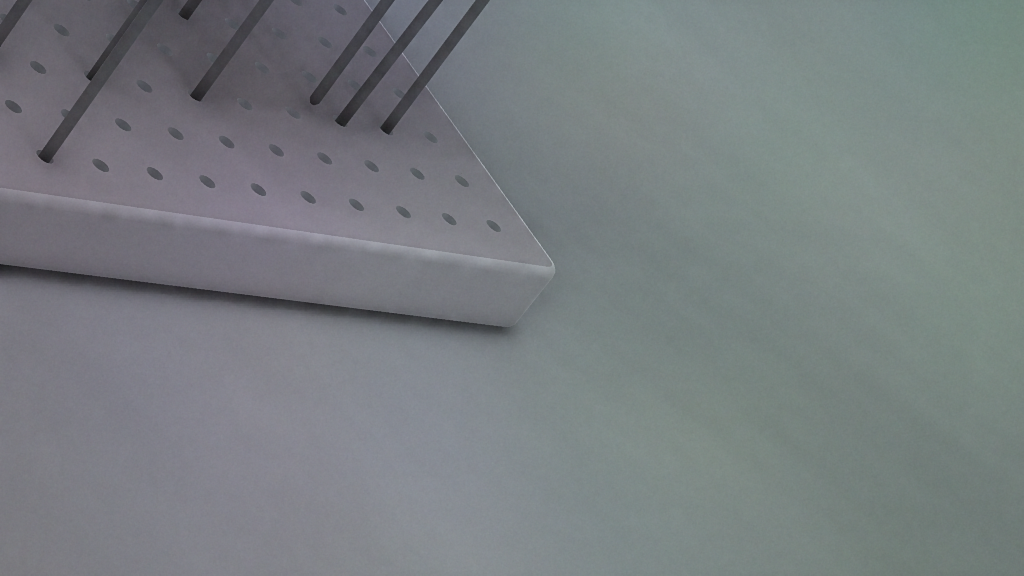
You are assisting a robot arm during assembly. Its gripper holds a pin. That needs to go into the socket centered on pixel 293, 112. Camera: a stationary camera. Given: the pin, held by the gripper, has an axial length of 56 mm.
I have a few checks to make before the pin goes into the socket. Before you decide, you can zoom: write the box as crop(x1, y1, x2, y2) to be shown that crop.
crop(240, 0, 420, 180)
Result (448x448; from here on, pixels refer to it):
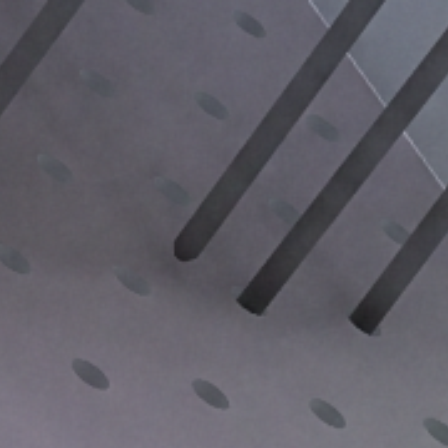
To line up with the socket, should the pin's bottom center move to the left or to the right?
Left
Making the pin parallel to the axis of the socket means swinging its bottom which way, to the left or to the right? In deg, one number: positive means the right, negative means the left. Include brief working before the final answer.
Bottom at [180, 257]
10 mm back along its center line: [273, 129]
If it were straight, that would be at [274, 130]
The difference has a component of 1.7 px to the left
At about 17.25 px/mm, that's 1.7 / 17.25 = 0.1 mm
Its upper end leans asin(0.1 / 10) = 1° that way, so its bottom points to the right
Final answer: -1
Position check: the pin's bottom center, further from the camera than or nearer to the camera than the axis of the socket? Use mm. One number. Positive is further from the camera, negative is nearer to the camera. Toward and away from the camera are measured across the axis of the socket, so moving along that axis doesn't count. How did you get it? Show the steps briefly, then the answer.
Bottom at [180, 257], socket at [132, 280]
Gap along the axis ≈ 0.6 mm
Pushed straight in, it lands at [174, 265]
Its miss has a component of 37.5 px further from the camera
Scale that way ≈ 6.94 px/mm
Offset = 37.5 / 6.94 = 5.4 mm
Final answer: +5.4
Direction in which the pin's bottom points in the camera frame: [-0.56, 0.72, 0.41]
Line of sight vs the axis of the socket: 66°
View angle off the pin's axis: 66°
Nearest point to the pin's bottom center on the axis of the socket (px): [138, 272]
